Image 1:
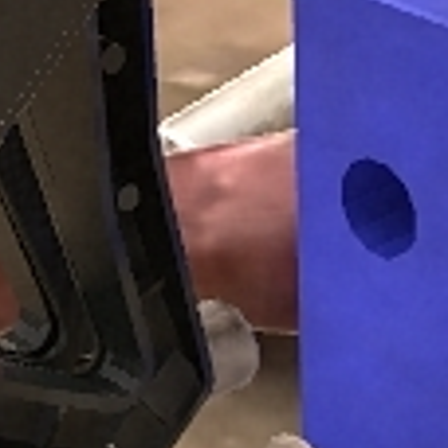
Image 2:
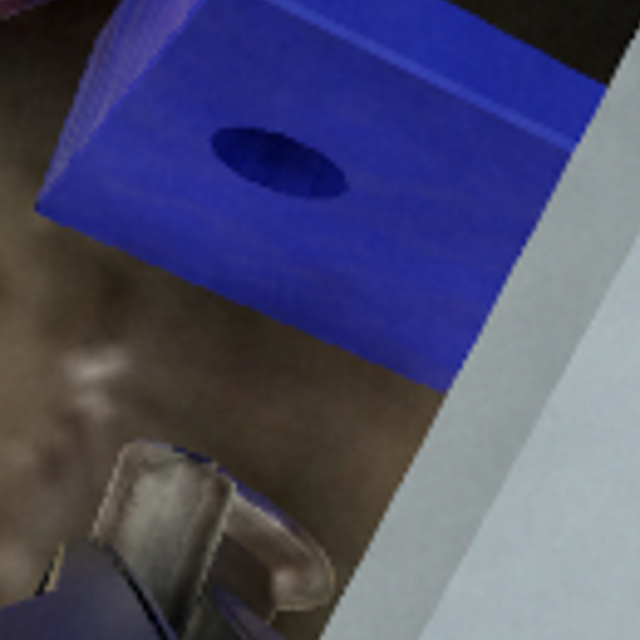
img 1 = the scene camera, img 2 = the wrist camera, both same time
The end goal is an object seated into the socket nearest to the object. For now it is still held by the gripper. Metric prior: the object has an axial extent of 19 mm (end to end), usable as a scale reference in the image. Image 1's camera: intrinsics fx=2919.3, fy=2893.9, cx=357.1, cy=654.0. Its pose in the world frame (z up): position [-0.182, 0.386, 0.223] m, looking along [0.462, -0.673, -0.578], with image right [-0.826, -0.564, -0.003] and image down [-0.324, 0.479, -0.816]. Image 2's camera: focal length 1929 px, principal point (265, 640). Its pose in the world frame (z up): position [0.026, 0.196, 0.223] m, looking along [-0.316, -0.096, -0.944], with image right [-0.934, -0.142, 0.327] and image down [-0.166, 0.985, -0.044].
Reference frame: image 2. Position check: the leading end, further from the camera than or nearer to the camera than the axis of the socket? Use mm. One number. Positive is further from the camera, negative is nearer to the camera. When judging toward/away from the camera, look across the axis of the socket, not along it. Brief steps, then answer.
Image 2: leading end at (182, 461), socket at (278, 164)
Image 1: leading end at (230, 340), socket at (378, 209)
Let g be the gap along the axis, d the offset away from image 2's camera, and s the offset to the right in image 2
s ≈ 0.7 mm
In image 2 it looks 25.2 mm out along the axis: 0.93 g + 0.38 d = 25.2
In image 1 it looks 6.3 mm across the axis (down is positive): 0.92 d + 0.38 s = 6.3
Solving: g = 24.4 mm, d = 6.6 mm
Answer: +6.6
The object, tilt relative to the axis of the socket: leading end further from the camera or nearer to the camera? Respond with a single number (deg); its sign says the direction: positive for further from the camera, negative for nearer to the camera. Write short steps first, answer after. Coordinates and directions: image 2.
If it were straight, the object would be seen about 77° from end-on
It's seen about 77° from end-on
Its back end leans 77 - 77 = 0°
Answer: 0
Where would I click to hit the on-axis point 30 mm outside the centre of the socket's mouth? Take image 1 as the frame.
(177, 299)
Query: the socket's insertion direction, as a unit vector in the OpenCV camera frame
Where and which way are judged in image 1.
[0.71, -0.41, 0.57]
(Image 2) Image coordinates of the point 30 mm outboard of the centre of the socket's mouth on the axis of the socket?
(158, 505)
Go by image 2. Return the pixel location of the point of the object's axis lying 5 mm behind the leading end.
(162, 517)
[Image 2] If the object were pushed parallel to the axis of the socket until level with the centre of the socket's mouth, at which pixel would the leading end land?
(276, 195)
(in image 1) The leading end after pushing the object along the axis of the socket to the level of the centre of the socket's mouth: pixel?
(391, 265)
